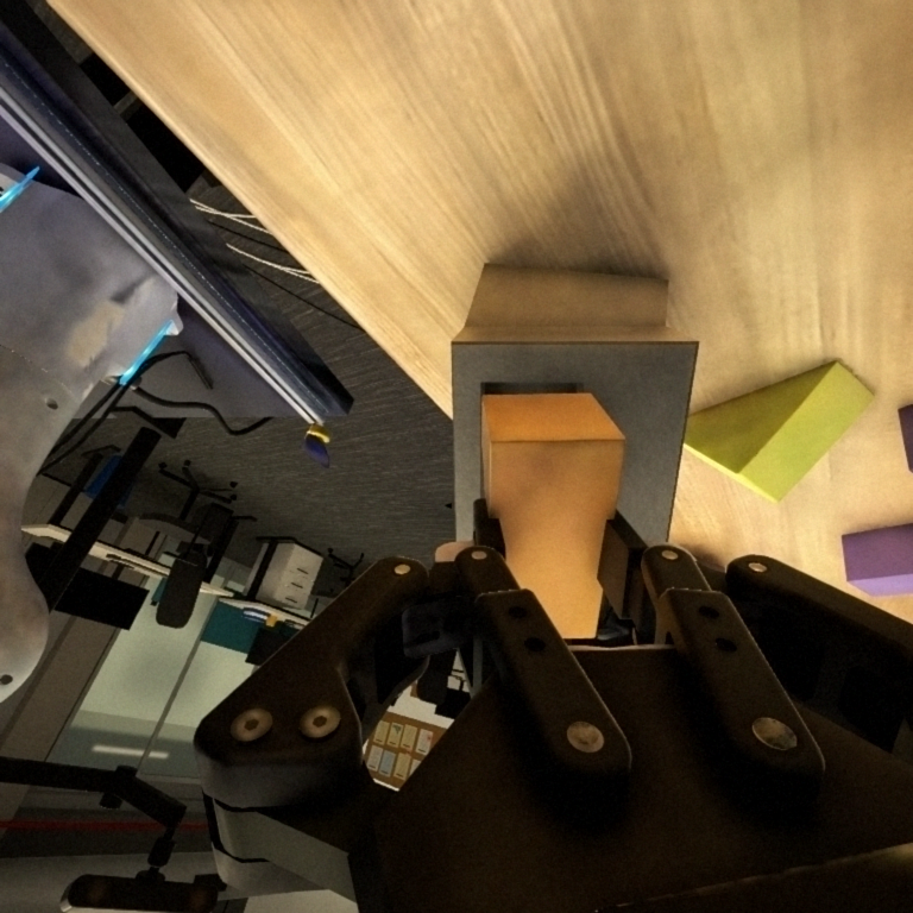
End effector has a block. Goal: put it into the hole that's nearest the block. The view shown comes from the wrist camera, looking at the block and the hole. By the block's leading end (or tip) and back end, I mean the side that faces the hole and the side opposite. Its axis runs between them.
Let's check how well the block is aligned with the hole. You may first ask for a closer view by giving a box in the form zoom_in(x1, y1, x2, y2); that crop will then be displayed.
zoom_in(410, 240, 770, 600)
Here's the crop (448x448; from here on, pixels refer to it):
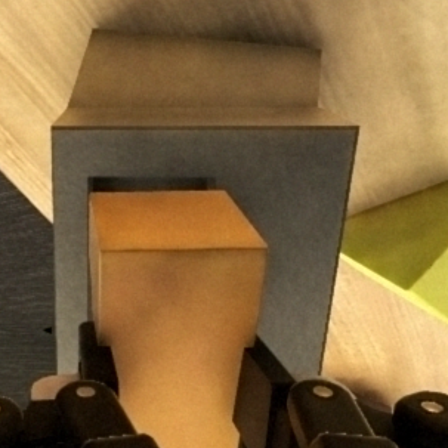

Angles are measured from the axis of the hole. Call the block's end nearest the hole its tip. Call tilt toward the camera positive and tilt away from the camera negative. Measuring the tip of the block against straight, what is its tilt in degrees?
+6.2°

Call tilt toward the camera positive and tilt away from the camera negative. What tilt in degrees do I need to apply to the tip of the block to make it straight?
-6.2°

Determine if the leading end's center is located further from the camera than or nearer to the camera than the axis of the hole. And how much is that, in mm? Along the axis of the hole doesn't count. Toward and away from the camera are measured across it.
2.4 mm nearer

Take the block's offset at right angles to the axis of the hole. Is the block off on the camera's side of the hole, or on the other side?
the camera's side

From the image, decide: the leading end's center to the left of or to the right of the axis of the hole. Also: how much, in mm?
0.5 mm right

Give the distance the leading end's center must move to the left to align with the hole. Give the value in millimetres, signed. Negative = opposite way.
+0.5

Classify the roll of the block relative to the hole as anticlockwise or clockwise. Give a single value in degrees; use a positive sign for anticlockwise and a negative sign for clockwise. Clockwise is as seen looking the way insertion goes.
-0.7

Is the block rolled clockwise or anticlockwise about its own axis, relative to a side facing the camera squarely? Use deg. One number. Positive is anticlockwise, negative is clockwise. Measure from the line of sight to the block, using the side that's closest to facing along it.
-17.0
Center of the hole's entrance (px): (146, 292)
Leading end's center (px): (148, 307)
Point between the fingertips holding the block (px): (161, 353)
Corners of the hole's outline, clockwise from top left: (86, 176), (216, 177), (200, 395), (87, 390)
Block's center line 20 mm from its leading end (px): (159, 345)
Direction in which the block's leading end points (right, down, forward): [-0.02, -0.45, 0.89]
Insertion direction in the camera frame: [0.12, -0.36, 0.92]
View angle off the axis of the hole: 23.4°
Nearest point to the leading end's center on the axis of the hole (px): (147, 315)
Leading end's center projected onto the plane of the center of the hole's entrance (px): (148, 285)
